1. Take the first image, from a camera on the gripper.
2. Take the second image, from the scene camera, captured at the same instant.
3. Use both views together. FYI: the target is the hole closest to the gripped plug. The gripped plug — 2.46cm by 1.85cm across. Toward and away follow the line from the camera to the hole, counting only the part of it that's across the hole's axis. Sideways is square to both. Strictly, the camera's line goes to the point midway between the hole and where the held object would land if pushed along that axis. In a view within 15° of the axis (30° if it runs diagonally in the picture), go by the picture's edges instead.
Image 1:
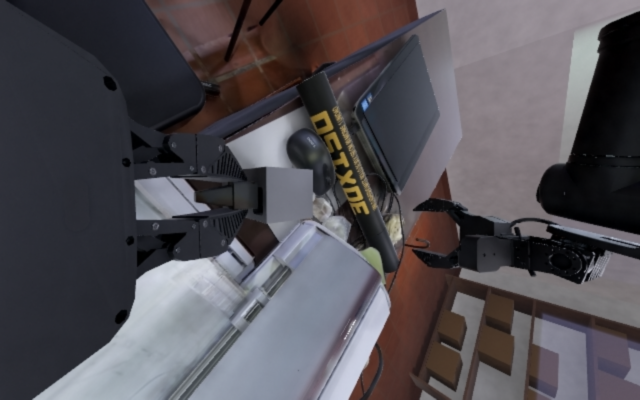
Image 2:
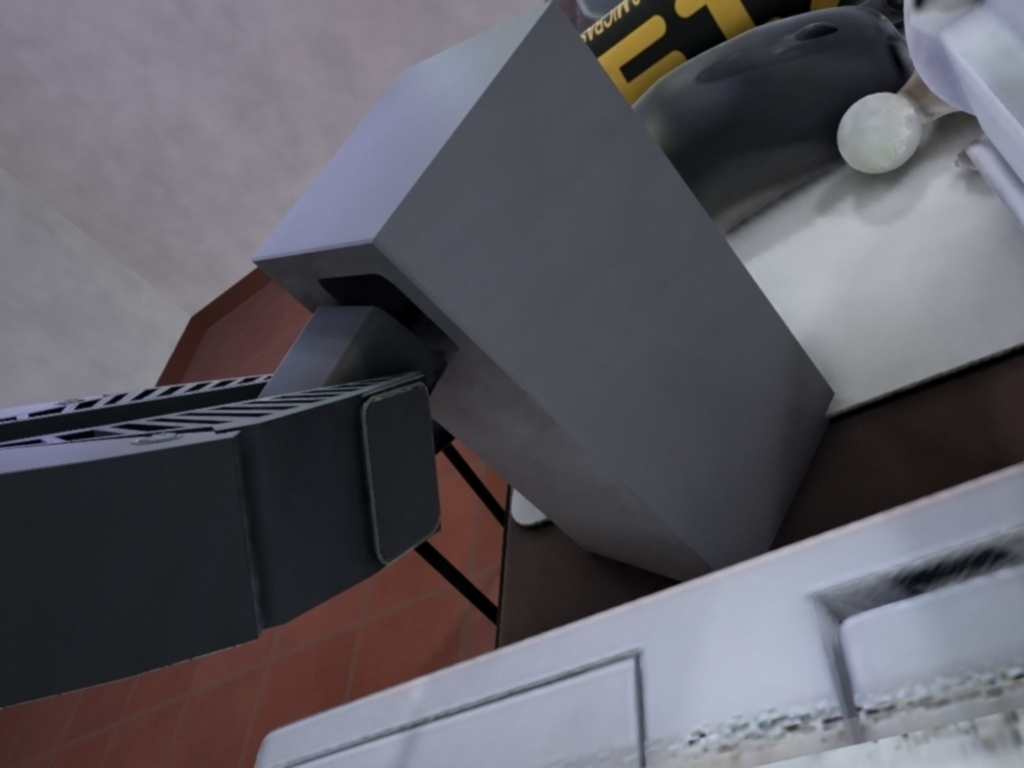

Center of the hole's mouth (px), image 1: (257, 201)
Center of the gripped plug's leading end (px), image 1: (253, 194)
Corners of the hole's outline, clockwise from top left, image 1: (252, 186), (262, 187), (262, 216), (253, 213)
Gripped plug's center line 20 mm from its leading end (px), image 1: (232, 195)
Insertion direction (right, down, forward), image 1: [0.73, -0.04, 0.68]
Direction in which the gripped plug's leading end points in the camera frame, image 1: [0.78, -0.05, 0.63]
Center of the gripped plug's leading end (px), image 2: (381, 335)
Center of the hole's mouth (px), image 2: (386, 314)
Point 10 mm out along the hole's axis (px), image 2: (354, 359)
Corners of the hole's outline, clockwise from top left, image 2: (313, 279), (382, 272), (465, 352), (389, 348)
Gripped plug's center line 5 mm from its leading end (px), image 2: (367, 358)
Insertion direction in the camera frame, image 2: [0.51, -0.80, 0.32]
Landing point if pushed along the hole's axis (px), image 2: (386, 328)
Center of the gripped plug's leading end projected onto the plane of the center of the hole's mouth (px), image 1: (255, 194)
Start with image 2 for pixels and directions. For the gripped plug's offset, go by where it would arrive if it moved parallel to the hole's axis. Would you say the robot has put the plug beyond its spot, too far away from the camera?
Yes
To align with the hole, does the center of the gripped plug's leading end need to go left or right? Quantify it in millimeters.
1.5 mm left
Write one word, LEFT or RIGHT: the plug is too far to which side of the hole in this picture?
RIGHT
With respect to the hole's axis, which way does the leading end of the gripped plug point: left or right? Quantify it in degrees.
4° left
